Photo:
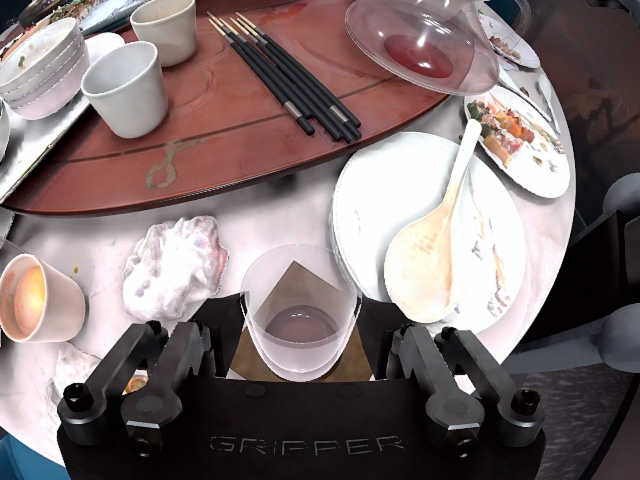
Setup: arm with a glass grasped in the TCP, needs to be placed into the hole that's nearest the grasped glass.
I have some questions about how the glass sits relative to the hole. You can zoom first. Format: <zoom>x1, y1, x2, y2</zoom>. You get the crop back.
<zoom>220, 260, 380, 420</zoom>
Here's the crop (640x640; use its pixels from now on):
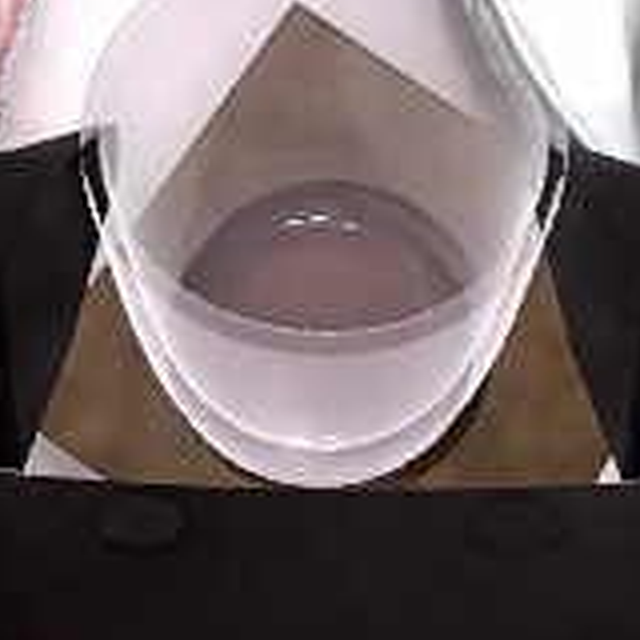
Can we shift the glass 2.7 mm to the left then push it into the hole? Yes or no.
No. That move goes the wrong way. Tilt the glass's back end 3 deg to the right and 21 deg toward the bottom of the picture, pivoting on its leading end. Shift the glass 2.7 mm to the right. Then push it straight in.
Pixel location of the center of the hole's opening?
[332, 342]
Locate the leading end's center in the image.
[319, 342]
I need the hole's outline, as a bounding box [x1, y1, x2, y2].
[166, 180, 494, 503]
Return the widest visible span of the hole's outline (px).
328
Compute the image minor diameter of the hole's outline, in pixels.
320
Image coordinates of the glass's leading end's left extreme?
[166, 340]
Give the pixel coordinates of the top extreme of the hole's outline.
[333, 180]
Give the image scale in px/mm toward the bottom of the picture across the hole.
5.8
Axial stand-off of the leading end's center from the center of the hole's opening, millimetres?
Can't tell exactly when looking along the axis: probably 0 to 16 mm. A look from the side would settle it.
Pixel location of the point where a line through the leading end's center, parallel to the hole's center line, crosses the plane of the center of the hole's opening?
[315, 342]
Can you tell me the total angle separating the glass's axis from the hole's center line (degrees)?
21
